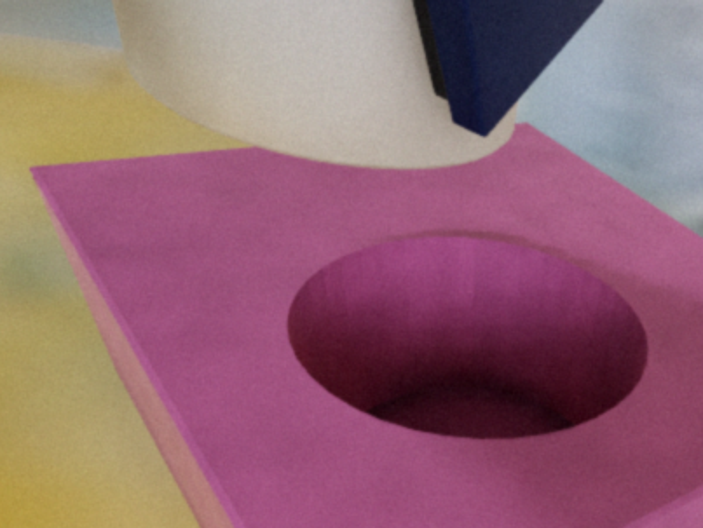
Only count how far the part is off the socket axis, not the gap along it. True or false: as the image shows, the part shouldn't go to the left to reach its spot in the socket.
True

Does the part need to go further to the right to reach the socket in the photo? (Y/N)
Y

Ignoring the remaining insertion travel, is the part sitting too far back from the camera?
Yes.

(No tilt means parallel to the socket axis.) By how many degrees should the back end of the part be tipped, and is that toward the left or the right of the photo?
4°, toward the left.

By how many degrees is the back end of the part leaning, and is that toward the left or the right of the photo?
4°, toward the right.
